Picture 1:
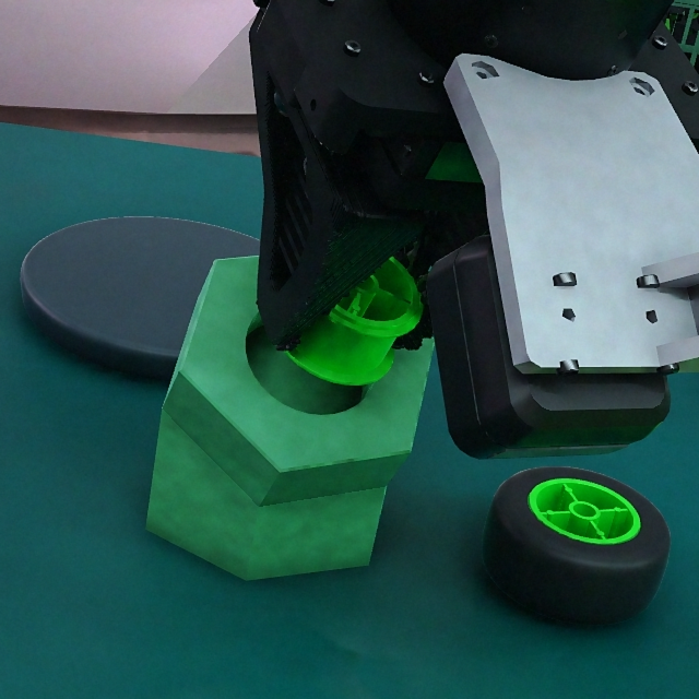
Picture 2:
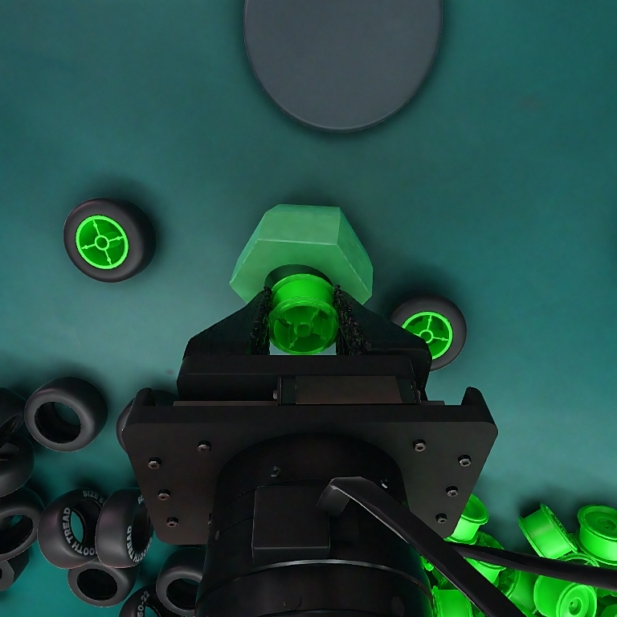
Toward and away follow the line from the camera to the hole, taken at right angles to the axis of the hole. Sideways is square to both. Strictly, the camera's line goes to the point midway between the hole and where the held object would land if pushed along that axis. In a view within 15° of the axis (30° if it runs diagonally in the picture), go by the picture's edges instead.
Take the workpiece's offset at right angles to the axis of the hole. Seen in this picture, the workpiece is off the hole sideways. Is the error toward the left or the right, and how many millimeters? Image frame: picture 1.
Toward the right, 1.9 mm
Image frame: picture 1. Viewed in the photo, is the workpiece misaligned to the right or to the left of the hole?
Right
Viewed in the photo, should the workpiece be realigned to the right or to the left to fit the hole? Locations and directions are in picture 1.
Left
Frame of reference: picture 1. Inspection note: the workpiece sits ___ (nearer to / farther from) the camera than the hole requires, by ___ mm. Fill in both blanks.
Farther from, 1.8 mm
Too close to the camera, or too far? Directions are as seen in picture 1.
Too far.
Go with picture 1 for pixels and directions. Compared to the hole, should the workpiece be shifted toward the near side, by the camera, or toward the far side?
Toward the near side, 1.8 mm.
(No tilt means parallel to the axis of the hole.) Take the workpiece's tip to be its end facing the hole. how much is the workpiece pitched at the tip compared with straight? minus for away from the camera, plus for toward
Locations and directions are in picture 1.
+15°
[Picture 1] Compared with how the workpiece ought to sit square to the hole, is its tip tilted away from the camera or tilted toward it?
Toward it
